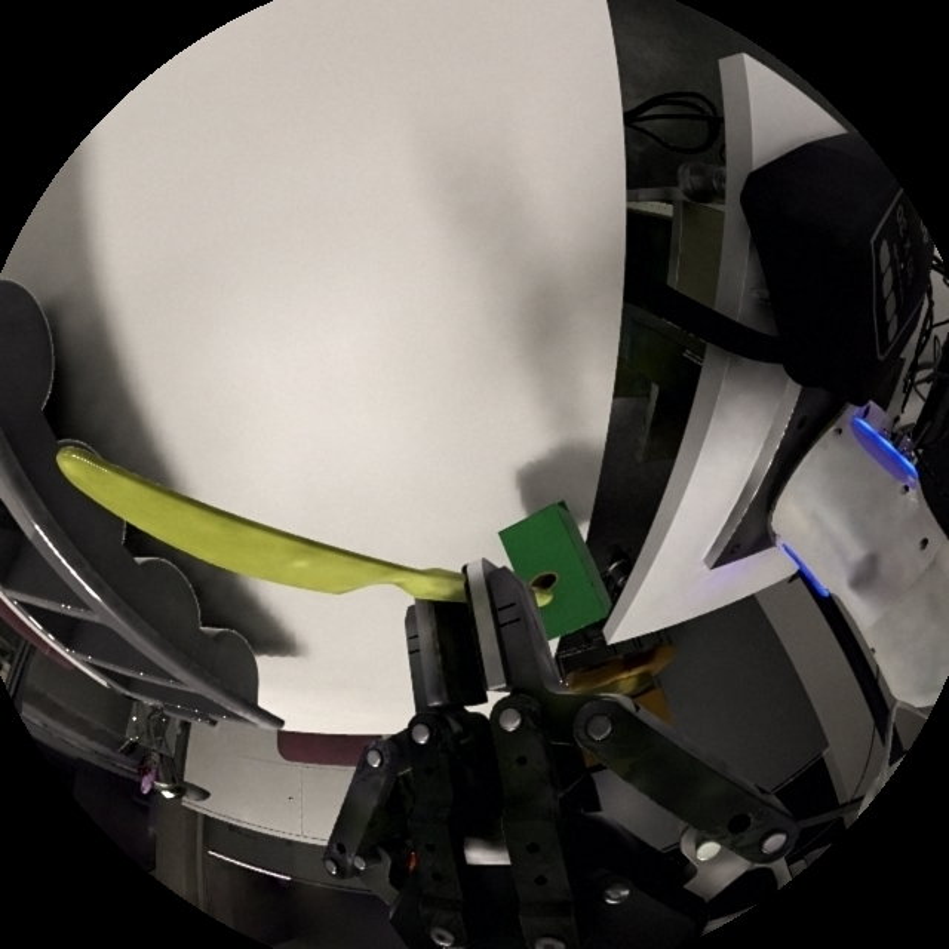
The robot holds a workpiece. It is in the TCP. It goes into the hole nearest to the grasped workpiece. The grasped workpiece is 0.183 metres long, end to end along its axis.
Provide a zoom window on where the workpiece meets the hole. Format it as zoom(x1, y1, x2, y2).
zoom(490, 530, 640, 680)
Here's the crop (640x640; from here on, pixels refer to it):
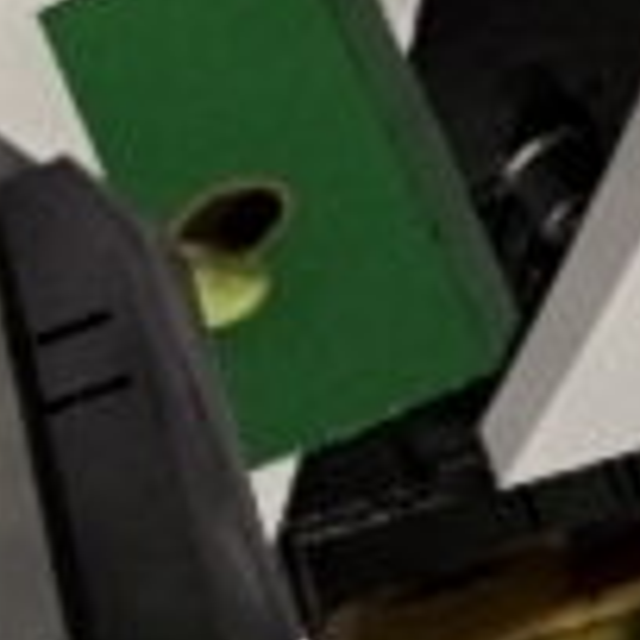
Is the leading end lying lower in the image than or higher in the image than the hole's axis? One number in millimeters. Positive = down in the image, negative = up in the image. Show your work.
Leading end at [231, 294], hole at [227, 226]
Gap along the axis ≈ 18.7 mm
Pushed straight in, it lands at [264, 277]
Its miss has a component of 51.9 px down in the image
Scale that way ≈ 7.43 px/mm
Offset = 51.9 / 7.43 = 7.0 mm
Final answer: 7.0
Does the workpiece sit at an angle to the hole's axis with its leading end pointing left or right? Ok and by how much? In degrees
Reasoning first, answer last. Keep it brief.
Leading end at [231, 294]
10 mm back along its center line: [205, 291]
If it were straight, that would be at [210, 304]
The difference has a component of 5.2 px left
At about 8.49 px/mm, that's 5.2 / 8.49 = 0.6 mm
Its tail end leans asin(0.6 / 10) = 3° that way, so its leading end points right
Final answer: 3° right
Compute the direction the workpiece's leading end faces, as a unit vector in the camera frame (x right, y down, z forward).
[0.47, 0.35, 0.81]
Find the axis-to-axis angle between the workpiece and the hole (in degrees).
9
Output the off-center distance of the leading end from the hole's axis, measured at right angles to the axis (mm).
8.7
